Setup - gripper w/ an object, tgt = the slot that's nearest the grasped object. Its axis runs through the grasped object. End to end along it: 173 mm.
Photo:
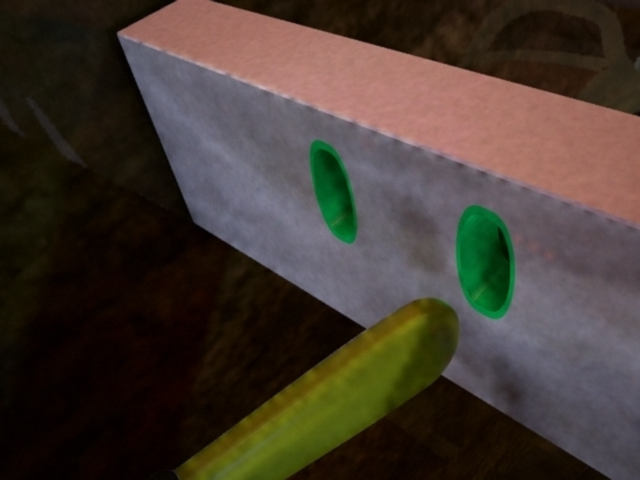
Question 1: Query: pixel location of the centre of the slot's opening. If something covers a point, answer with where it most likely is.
[484, 266]
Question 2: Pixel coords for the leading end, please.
[456, 320]
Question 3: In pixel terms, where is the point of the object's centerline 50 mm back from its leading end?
[232, 470]
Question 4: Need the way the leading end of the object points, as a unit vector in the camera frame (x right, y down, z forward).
[0.83, -0.48, 0.27]
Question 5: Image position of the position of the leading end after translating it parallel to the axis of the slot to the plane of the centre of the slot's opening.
[483, 291]
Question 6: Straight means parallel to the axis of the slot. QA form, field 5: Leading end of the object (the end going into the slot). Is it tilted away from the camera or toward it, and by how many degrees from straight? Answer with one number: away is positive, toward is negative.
-7.7°
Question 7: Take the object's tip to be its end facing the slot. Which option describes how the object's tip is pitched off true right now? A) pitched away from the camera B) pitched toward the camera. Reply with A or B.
B
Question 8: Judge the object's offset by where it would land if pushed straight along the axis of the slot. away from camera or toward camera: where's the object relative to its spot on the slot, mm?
away from camera, 7 mm
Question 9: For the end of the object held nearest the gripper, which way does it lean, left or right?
left
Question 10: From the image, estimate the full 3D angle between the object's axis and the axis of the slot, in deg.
14.2°
